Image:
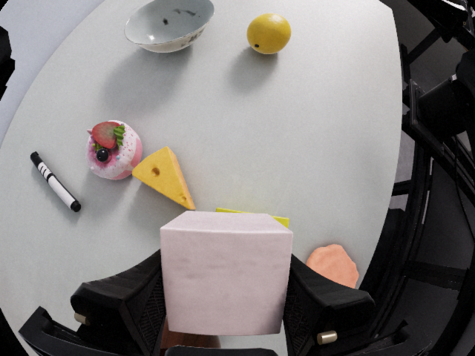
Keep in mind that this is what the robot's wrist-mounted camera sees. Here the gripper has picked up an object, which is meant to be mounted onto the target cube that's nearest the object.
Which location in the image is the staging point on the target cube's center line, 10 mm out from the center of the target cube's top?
[249, 252]

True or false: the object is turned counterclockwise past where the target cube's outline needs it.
True

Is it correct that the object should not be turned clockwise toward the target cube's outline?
No

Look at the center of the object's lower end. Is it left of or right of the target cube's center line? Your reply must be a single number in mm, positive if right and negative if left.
-17.3

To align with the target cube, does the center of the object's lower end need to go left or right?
right

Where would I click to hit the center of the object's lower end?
[225, 251]

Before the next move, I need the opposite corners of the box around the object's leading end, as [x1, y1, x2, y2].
[186, 210, 267, 285]

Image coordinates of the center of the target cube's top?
[247, 249]

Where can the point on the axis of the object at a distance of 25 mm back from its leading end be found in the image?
[225, 264]

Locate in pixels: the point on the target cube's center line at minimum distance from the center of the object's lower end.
[249, 251]

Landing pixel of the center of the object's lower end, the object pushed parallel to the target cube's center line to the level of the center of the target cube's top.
[225, 249]

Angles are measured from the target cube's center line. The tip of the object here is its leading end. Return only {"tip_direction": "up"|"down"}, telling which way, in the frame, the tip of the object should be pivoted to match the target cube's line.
{"tip_direction": "down"}

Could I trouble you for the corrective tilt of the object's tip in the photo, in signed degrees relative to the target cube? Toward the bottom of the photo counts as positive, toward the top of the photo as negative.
+8°

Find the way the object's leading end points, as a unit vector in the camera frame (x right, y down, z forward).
[-0.05, 0.03, 1.00]
